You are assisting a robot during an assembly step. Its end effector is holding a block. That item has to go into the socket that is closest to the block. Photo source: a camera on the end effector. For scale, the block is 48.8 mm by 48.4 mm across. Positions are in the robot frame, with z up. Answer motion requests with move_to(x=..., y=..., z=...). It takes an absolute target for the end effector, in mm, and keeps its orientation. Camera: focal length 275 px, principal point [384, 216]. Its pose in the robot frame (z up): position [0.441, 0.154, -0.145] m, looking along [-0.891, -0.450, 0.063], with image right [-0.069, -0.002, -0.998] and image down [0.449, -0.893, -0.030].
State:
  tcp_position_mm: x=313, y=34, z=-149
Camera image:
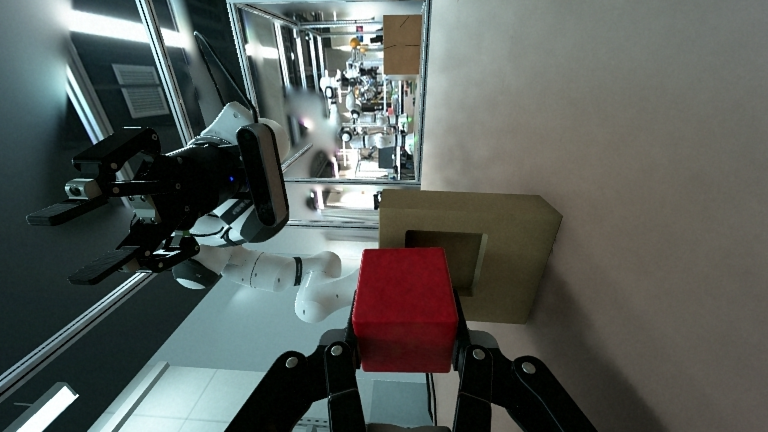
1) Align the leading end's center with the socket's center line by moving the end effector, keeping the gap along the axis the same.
move_to(x=313, y=36, z=-174)
